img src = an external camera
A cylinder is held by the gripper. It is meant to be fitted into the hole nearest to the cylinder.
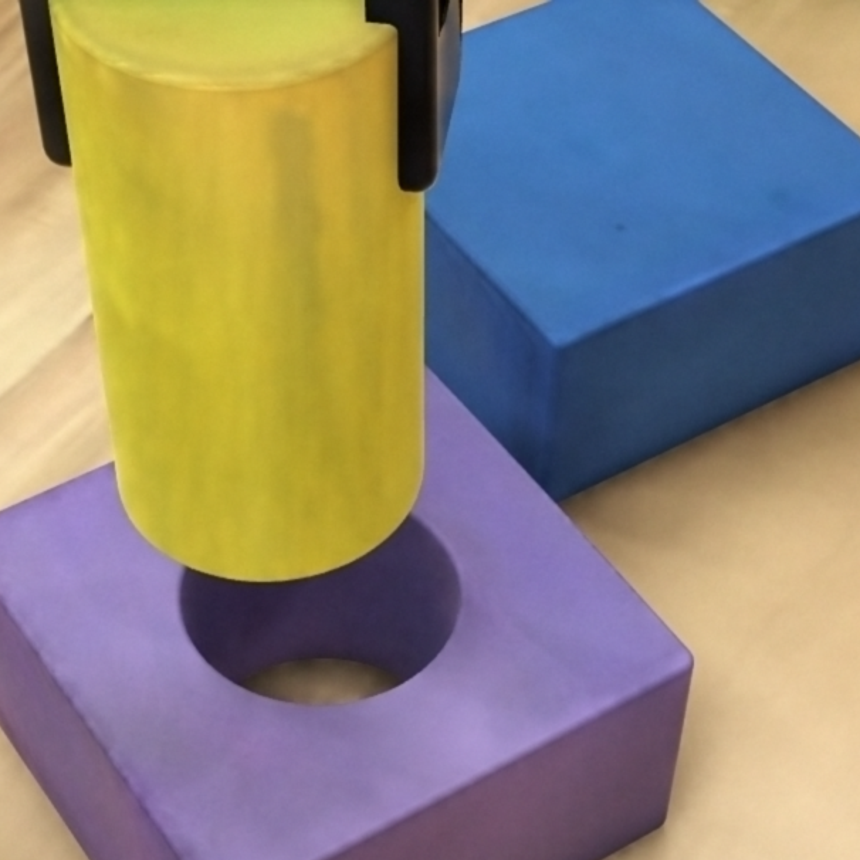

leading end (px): [271, 468]
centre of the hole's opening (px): [320, 592]
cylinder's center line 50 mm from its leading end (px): [249, 156]
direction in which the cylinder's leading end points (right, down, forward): [0.01, 0.66, 0.75]
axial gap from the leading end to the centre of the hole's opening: 35.0 mm
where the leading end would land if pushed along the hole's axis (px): [275, 645]
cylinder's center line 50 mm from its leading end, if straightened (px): [263, 154]

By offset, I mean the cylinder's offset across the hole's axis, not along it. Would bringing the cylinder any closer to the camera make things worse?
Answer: Yes

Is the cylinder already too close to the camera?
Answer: Yes

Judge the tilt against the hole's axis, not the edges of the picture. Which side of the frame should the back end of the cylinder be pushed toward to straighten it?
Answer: Right

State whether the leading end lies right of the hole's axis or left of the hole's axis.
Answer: left

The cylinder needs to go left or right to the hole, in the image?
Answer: Right

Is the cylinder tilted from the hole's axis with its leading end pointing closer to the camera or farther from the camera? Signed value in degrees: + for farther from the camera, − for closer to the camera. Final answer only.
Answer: 0.3
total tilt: 1.8°
